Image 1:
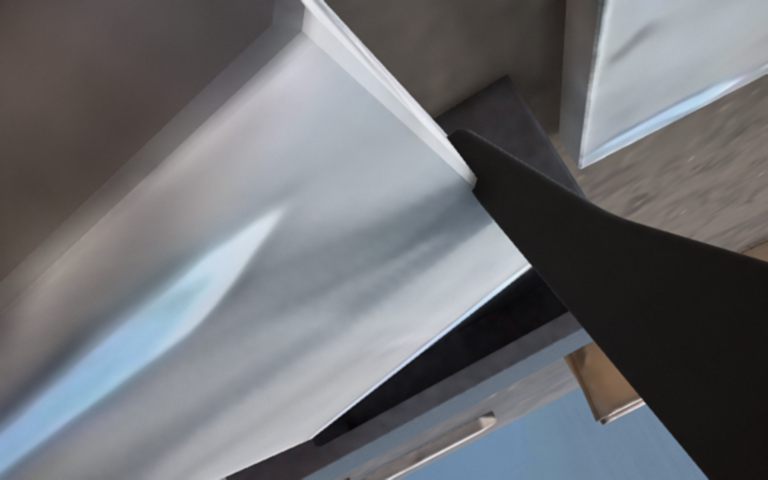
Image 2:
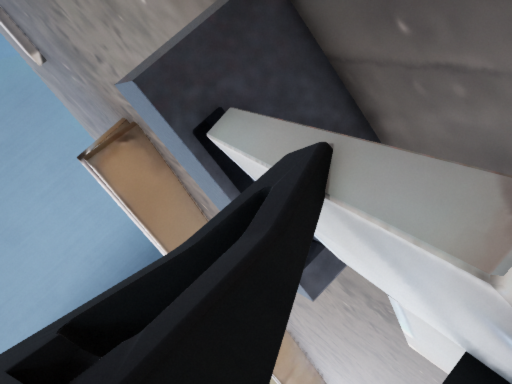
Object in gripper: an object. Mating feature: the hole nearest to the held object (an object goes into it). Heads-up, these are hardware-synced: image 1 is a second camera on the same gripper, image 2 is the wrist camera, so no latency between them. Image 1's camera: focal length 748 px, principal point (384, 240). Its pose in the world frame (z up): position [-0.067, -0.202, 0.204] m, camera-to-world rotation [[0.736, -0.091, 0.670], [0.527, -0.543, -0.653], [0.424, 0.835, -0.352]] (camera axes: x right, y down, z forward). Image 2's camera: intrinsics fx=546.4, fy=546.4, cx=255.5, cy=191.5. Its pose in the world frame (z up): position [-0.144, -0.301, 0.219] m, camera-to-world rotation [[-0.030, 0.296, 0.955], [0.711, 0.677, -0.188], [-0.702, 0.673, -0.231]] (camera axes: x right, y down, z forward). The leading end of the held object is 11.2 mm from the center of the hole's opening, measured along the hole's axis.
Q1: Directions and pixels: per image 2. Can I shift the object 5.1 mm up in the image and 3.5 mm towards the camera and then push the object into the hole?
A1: Not yet. That move goes the wrong way. Swing the object's rear end 6° up in the image and 7° away from the camera, pivoting on its leading end. Roll it 8° clockwise, as seen from its rear end. Shift the object 5.1 mm down in the image and 3.5 mm towards the camera. Then slide it straight in.
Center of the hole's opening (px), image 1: (430, 353)
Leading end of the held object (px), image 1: (408, 327)
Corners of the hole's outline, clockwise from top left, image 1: (294, 396), (548, 253), (579, 305), (316, 449)
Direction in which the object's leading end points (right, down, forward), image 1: [0.29, 0.08, 0.95]
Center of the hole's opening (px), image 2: (264, 192)
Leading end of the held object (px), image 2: (287, 186)
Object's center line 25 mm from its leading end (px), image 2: (311, 199)
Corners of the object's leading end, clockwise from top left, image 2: (230, 105), (360, 231), (337, 257), (204, 134)
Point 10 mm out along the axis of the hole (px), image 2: (275, 196)
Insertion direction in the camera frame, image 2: [-0.42, -0.13, 0.90]
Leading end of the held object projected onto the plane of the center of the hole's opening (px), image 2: (274, 183)
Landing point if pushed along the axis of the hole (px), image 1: (420, 332)
